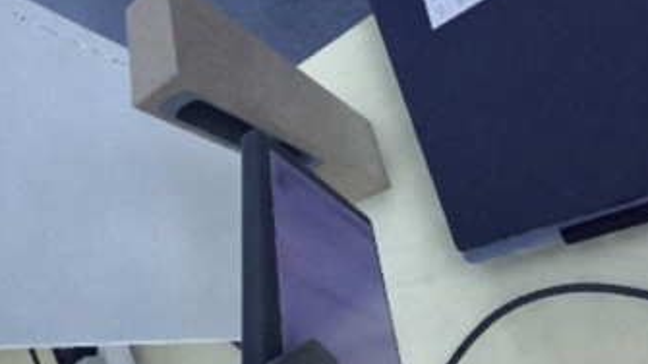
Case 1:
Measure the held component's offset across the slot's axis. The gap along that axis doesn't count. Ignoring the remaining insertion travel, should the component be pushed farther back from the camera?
Yes.
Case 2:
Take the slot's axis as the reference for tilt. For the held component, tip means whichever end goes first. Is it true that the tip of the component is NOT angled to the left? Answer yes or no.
yes
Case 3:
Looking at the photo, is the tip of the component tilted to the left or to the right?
To the right.
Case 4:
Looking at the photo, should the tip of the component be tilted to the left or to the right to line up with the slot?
To the left.
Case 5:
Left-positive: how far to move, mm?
21.8 mm
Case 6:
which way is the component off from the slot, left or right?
right
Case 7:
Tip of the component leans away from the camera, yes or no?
Yes
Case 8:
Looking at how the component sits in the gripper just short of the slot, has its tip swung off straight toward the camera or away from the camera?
Its tip has swung 15° away from the camera.
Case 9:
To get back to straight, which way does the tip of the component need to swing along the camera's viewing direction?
Toward the camera
